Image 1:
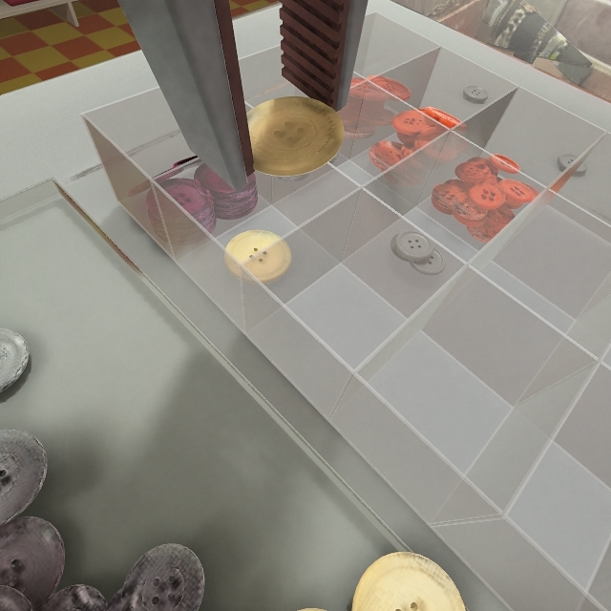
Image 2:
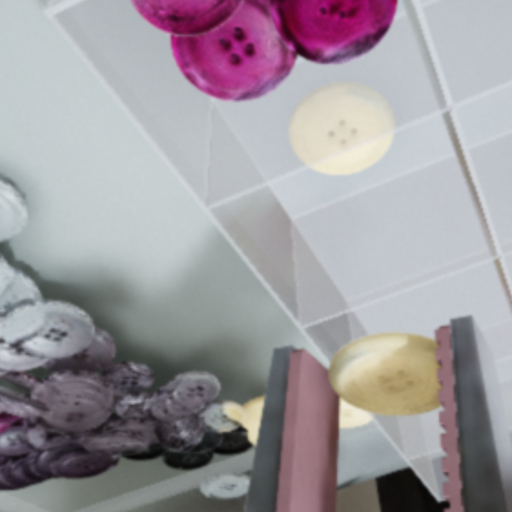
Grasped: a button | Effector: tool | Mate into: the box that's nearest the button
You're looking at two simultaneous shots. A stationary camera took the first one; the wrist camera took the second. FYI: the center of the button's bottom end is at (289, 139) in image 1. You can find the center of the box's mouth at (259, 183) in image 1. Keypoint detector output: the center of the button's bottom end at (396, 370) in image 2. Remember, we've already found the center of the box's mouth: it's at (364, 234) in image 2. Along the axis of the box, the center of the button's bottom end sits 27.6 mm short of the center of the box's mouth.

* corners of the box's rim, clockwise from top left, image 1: (153, 179), (273, 124), (359, 186), (240, 263)
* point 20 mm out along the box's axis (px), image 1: (259, 131)
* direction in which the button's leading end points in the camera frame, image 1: [0.06, 0.47, 0.88]
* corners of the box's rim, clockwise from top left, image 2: (208, 209), (449, 110), (498, 255), (301, 326)
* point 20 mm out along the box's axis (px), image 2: (378, 298)
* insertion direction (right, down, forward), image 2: [-0.13, -0.70, 0.70]
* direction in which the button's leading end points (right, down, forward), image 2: [0.05, -0.71, 0.70]
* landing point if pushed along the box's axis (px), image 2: (376, 279)
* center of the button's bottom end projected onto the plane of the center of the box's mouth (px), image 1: (284, 213)
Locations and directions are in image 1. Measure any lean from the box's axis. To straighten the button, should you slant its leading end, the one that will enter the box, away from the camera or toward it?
toward
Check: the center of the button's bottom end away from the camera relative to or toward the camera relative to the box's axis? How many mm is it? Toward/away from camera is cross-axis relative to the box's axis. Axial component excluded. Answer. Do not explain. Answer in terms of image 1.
13.9 mm toward
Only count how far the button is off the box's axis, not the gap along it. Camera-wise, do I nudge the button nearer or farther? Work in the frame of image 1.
farther
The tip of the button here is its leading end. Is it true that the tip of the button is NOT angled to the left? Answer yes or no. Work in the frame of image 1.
yes
